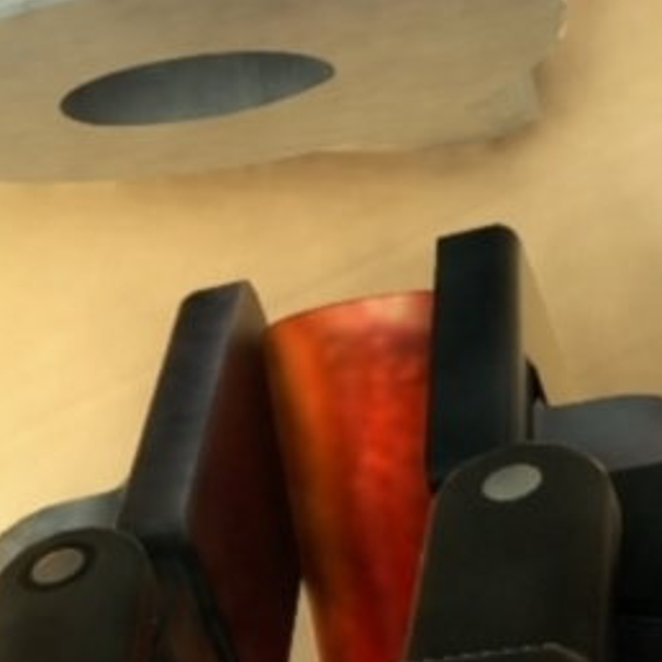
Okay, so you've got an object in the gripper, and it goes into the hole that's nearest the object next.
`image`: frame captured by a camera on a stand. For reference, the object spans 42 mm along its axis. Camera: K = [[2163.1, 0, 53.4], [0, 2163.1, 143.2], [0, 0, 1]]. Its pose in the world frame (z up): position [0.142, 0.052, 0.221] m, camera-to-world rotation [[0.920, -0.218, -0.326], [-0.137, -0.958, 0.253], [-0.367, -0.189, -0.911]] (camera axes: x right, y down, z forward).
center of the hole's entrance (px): [197, 90]
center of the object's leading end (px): [373, 312]
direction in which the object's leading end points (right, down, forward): [-0.14, -0.96, 0.26]
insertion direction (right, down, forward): [-0.12, -0.96, 0.25]
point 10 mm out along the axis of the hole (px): [213, 200]
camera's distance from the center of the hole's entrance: 19.0 cm
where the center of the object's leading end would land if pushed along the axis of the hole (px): [336, 84]
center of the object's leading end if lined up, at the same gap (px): [231, 322]

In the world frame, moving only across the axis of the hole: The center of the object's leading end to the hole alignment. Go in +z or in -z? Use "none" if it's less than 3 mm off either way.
+z

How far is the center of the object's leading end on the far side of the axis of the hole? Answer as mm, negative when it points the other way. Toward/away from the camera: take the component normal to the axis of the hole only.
5.4

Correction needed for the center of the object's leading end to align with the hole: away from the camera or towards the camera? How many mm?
towards, 5.4 mm

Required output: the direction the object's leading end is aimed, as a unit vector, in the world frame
[0.00, 1.00, -0.01]

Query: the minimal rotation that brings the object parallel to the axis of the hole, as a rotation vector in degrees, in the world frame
[0, 0, -1]
